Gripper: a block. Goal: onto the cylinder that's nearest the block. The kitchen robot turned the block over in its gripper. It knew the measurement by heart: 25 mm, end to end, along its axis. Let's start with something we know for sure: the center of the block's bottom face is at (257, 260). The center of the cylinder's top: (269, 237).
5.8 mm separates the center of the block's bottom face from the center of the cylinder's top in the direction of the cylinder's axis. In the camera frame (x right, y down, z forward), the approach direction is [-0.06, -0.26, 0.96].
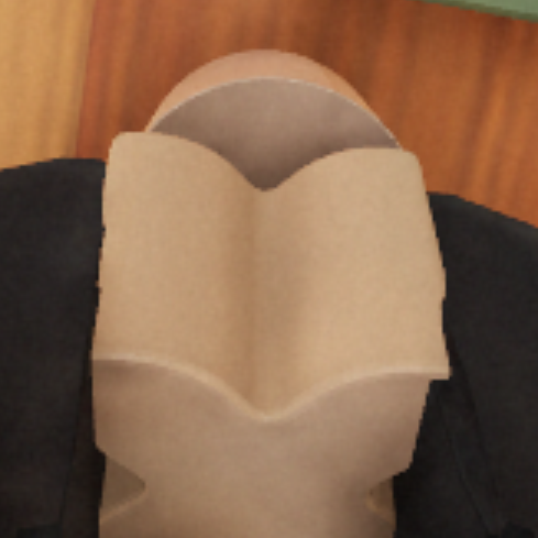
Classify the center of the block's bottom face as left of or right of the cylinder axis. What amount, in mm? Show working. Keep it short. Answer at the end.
Leading end at (257, 260), cylinder at (269, 237)
Gap along the axis ≈ 5.8 mm
Pushed straight on, it lands at (256, 243)
Its miss has a component of 12.2 px left
Scale that way ≈ 11.08 px/mm
Offset = 12.2 / 11.08 = 1.1 mm
Answer: 1.1 mm left
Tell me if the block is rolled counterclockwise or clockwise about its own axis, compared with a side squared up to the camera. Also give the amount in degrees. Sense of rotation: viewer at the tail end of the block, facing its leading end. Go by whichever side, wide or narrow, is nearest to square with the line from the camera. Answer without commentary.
4° clockwise
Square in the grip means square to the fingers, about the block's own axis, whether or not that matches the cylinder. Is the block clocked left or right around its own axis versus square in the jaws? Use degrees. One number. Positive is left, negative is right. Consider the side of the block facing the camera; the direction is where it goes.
0
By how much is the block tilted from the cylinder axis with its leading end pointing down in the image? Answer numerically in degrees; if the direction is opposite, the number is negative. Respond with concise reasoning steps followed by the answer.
Leading end at (257, 260)
20 mm back along its center line: (257, 438)
If it were straight, that would be at (260, 342)
The difference has a component of 104.0 px down in the image
At about 13.59 px/mm, that's 104.0 / 13.59 = 7.7 mm
Its tail end leans asin(7.7 / 20) = 23° that way, so its leading end points up in the image
Answer: -23
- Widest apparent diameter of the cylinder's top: 320 px
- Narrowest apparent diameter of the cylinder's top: 306 px
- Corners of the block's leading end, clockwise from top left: (109, 125), (423, 146), (379, 371), (112, 359)
